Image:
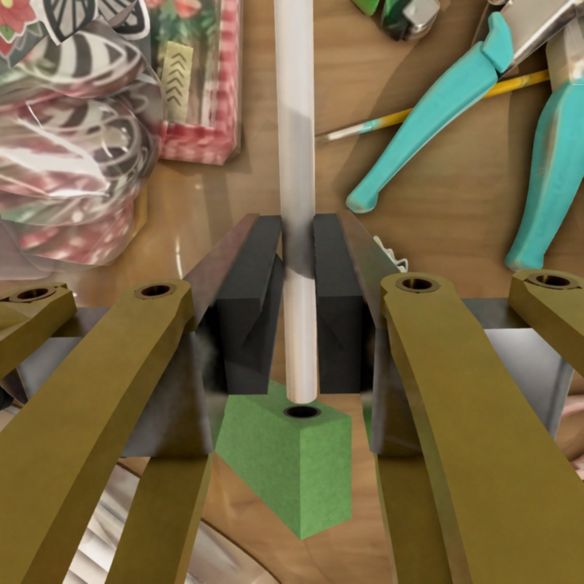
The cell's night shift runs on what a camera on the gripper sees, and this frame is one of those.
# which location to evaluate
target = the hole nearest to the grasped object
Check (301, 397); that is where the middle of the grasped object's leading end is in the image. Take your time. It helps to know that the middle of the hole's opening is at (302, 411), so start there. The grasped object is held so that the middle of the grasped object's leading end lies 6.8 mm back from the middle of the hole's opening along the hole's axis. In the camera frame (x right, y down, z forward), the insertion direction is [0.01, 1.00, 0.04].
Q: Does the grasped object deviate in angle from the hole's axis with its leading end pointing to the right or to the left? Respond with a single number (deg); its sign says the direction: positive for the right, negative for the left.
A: 1

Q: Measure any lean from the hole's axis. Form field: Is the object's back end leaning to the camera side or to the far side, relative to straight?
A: The back end leans 12° to the camera side.

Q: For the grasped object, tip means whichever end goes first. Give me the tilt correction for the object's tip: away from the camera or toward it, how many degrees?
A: Toward the camera, 12°

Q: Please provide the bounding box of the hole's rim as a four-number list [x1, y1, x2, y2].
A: [286, 406, 318, 417]

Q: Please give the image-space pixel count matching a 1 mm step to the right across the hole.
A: 2.7

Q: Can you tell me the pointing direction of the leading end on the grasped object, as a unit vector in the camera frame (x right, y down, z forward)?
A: [0.03, 0.97, 0.26]

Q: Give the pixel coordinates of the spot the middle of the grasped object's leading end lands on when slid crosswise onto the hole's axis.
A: (302, 393)

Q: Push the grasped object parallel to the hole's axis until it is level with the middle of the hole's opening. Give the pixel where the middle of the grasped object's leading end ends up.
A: (302, 415)

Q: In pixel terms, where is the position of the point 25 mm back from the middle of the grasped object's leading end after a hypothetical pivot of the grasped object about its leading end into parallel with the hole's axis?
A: (301, 328)
